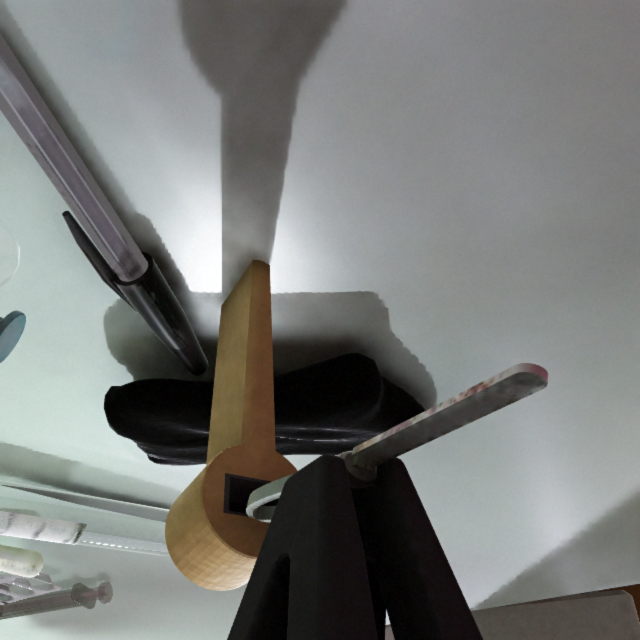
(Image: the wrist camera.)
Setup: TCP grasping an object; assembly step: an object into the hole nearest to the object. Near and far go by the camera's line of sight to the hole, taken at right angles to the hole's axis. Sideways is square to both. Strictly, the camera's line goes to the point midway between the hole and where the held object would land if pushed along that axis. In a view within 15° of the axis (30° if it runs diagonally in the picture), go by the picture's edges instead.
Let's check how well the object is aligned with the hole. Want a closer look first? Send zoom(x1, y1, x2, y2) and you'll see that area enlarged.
zoom(160, 440, 330, 610)
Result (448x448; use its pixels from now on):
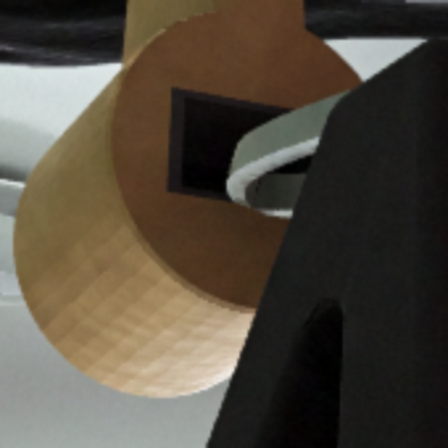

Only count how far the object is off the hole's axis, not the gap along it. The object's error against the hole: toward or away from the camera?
Toward

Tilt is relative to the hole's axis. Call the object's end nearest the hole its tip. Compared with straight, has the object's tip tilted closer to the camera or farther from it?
Farther from the camera.

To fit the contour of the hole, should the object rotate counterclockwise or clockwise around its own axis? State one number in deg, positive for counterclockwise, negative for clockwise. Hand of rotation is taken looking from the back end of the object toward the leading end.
12.2

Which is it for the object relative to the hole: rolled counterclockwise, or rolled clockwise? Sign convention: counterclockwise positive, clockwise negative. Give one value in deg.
-12.2

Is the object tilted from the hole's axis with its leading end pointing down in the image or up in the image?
Up

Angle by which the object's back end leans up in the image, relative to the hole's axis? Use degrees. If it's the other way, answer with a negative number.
-6.3

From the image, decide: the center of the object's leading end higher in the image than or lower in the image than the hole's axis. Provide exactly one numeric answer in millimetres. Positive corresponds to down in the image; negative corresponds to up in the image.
2.0

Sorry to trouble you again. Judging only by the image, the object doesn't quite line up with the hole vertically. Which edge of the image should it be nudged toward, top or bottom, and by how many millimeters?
Top, 2.0 mm

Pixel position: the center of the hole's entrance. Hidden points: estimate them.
[258, 153]

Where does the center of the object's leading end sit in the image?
[256, 190]

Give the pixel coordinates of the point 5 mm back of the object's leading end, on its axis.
[282, 177]

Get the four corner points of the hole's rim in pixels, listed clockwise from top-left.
[184, 97], [331, 124], [332, 210], [181, 185]

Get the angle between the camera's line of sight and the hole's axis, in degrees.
32.5 degrees

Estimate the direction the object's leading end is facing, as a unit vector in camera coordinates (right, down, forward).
[-0.45, 0.39, 0.80]

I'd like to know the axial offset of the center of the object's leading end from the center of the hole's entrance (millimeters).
5.8 mm

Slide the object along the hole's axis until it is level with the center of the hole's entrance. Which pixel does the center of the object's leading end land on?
[226, 216]
